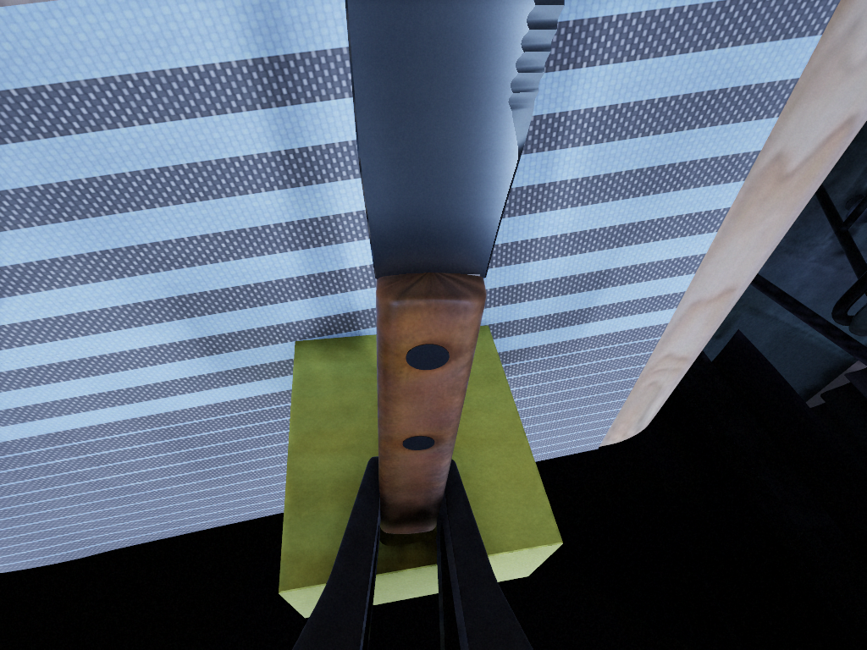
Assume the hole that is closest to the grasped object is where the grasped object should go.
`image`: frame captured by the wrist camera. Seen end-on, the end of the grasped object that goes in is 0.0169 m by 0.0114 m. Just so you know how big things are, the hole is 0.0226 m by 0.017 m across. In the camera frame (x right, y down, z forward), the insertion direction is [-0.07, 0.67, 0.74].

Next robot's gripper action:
Twist the grasped object 6° counterclockwise, as seen from its rear end. Then slide it straight in.
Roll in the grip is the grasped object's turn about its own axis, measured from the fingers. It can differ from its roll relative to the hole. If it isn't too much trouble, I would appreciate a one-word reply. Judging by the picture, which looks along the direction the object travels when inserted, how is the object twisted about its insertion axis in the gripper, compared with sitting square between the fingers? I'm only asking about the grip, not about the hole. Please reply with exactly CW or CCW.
CCW
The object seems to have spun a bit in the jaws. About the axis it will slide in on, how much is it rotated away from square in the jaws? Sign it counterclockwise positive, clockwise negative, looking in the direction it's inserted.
2°
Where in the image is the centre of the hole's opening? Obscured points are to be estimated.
(412, 513)
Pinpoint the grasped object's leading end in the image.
(407, 515)
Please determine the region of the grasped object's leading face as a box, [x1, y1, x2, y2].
[384, 496, 430, 535]
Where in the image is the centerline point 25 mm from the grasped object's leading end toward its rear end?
(409, 485)
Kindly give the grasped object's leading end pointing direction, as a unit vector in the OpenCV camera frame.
[-0.07, 0.65, 0.75]
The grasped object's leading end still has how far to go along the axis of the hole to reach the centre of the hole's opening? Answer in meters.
0.0039 m
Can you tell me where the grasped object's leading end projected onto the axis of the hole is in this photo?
(412, 509)
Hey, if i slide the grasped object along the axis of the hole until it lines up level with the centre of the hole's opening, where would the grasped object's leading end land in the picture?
(407, 519)
